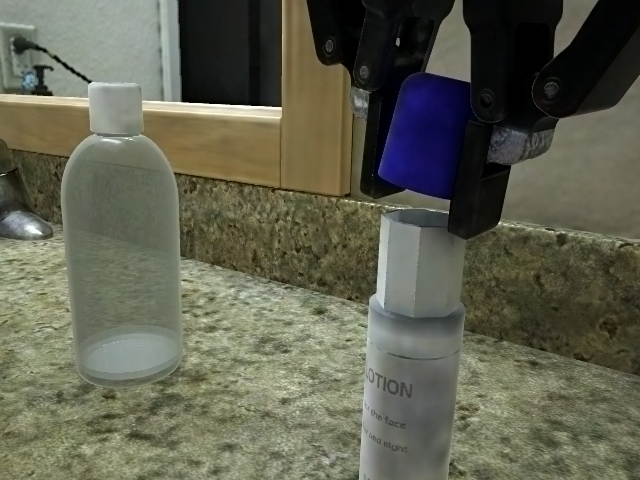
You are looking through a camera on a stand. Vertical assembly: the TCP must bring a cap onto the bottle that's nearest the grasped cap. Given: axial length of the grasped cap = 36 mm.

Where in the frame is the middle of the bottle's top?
(424, 217)
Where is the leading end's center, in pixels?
(428, 185)
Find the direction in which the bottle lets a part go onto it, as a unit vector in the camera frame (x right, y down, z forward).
[-0.02, 0.97, 0.26]
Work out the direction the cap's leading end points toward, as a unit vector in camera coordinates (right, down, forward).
[-0.21, 0.93, 0.31]
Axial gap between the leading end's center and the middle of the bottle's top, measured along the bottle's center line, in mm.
11.9 mm
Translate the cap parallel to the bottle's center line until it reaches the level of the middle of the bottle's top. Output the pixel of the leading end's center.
(425, 218)
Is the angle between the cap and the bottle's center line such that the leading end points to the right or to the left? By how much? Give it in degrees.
left, 11°
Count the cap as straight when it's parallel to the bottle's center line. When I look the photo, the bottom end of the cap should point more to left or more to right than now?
right
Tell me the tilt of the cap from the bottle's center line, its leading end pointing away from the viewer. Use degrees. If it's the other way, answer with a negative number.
1
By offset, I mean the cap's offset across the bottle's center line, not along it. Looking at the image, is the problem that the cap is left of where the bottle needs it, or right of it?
It's right of it.
